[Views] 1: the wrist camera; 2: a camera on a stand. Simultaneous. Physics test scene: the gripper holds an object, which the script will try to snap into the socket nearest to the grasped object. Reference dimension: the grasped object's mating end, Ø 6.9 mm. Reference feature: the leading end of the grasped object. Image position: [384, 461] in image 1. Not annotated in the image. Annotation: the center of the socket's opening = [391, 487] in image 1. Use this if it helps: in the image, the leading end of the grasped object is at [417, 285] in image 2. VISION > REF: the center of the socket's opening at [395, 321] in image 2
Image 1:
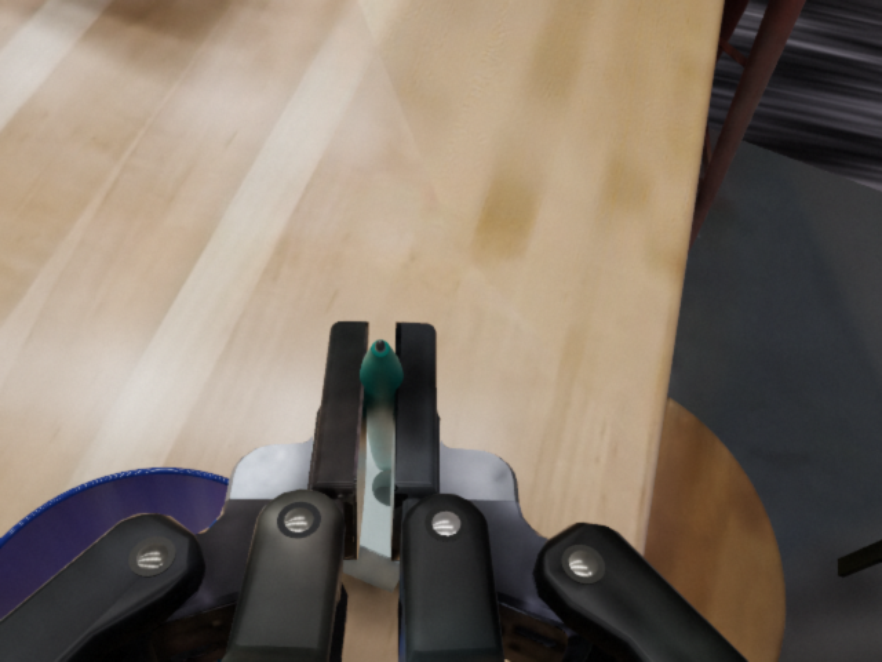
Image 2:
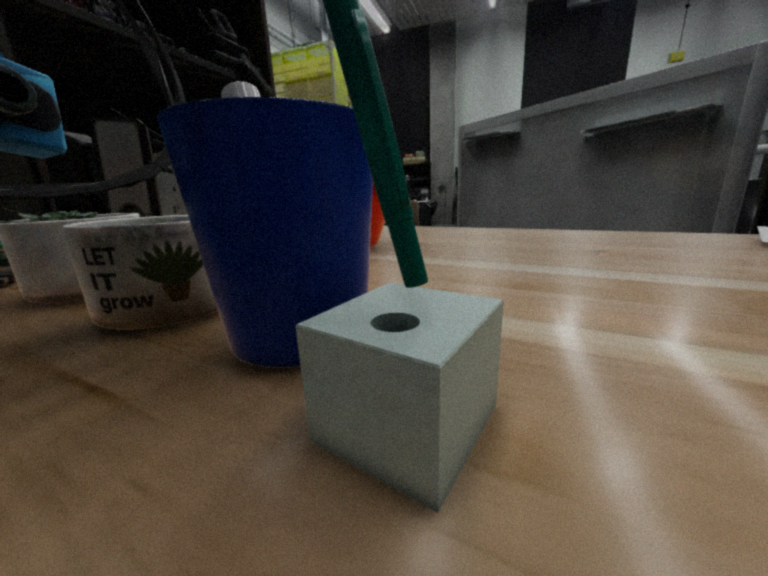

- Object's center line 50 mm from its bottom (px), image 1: [383, 438]
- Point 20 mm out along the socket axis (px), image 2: [392, 242]
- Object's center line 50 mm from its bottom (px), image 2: [362, 76]
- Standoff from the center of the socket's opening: 8.7 mm
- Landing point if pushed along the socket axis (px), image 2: [417, 317]
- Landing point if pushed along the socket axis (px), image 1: [381, 471]
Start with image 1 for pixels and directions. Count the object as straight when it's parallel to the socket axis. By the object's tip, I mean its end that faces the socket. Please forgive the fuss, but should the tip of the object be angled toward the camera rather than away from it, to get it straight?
Yes
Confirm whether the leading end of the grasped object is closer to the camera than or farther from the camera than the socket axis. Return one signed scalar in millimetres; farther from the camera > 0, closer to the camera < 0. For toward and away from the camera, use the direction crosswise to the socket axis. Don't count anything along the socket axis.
4.1
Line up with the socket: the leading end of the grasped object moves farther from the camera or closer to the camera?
Closer
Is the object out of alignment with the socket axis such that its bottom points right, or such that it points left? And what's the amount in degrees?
Right, 2°
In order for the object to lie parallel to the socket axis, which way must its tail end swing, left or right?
Right
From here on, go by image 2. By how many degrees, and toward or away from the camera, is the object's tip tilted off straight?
9 degrees, toward the camera.
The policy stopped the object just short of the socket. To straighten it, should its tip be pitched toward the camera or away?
Its tip should be pitched away from the camera.
